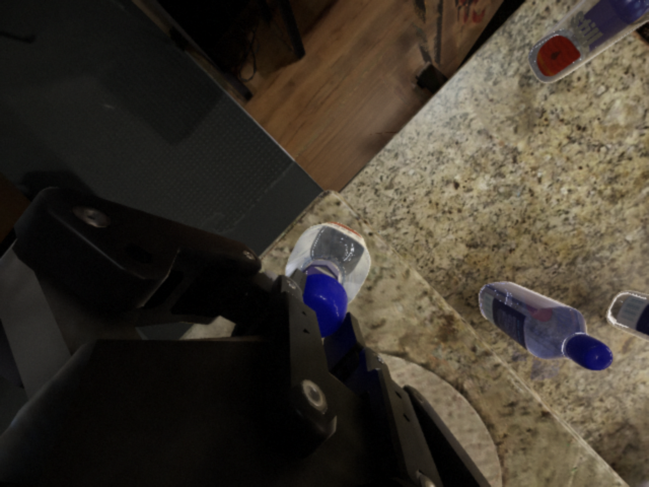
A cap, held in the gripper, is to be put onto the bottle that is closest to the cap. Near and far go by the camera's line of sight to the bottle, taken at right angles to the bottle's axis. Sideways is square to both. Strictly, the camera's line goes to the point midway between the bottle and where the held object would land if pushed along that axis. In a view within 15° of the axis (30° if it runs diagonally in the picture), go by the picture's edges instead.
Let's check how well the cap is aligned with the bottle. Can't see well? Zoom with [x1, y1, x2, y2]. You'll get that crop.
[270, 240, 380, 350]
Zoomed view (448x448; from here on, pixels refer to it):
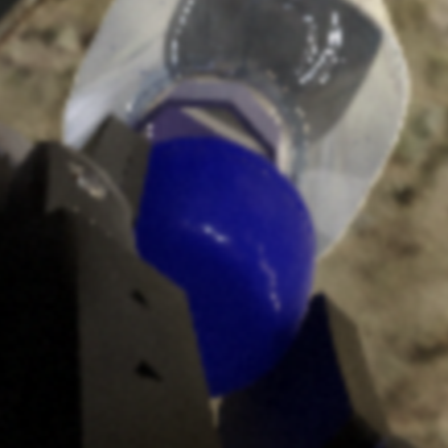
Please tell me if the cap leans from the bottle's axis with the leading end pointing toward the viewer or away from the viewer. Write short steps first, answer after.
Leading end at [209, 228]
10 mm back along its center line: [192, 269]
If it were straight, that would be at [199, 252]
The difference has a component of 19.5 px away from the viewer
At about 7.17 px/mm, that's 19.5 / 7.17 = 2.7 mm
Its back end leans asin(2.7 / 10) = 16° that way, so its leading end points toward the viewer
Final answer: Toward
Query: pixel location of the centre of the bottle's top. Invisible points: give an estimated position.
[195, 177]
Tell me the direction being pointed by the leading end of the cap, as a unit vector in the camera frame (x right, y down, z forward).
[0.21, -0.35, 0.91]
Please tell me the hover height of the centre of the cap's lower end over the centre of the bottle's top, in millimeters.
13.1 mm
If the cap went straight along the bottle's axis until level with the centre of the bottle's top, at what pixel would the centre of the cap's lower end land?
[220, 202]
